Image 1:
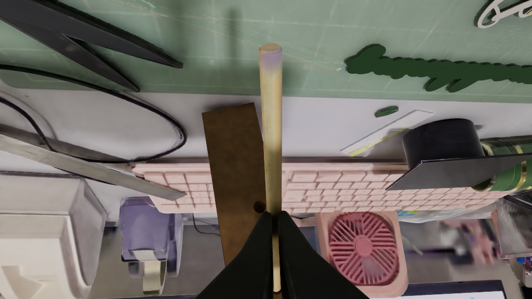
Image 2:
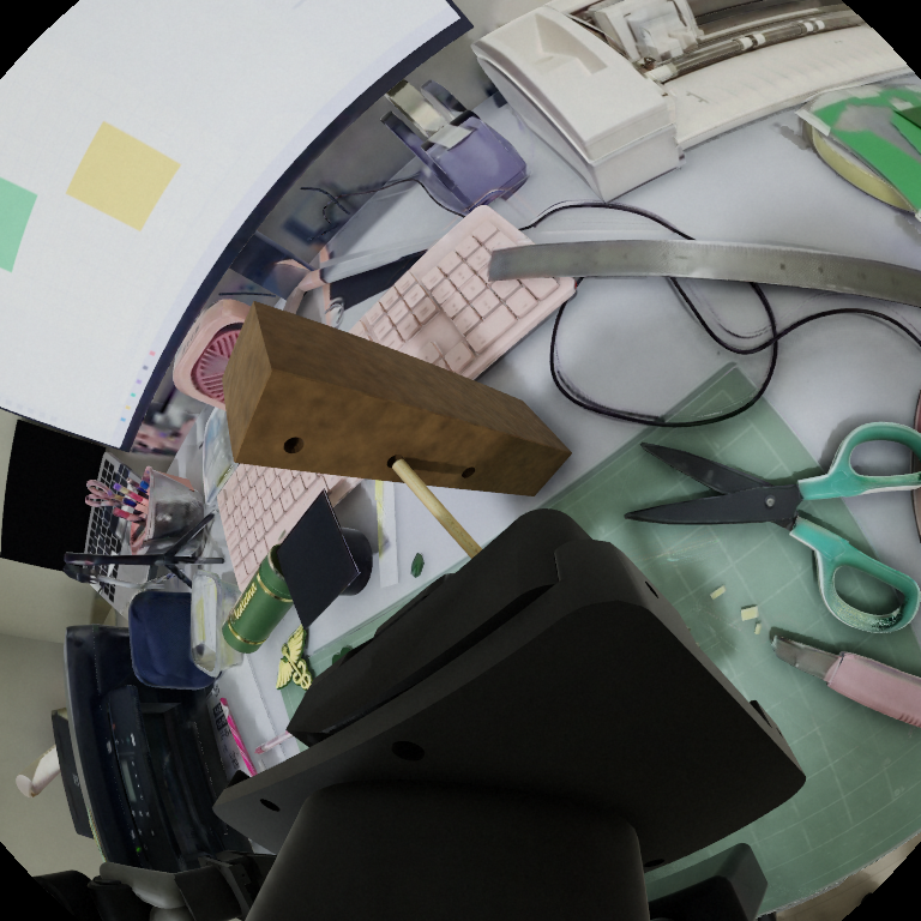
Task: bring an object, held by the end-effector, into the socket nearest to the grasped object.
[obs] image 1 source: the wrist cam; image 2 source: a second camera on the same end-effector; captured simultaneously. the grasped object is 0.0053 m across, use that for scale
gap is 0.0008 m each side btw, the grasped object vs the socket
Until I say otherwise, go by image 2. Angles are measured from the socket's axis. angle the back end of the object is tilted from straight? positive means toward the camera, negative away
-22°
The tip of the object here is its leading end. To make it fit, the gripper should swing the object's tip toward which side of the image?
Right
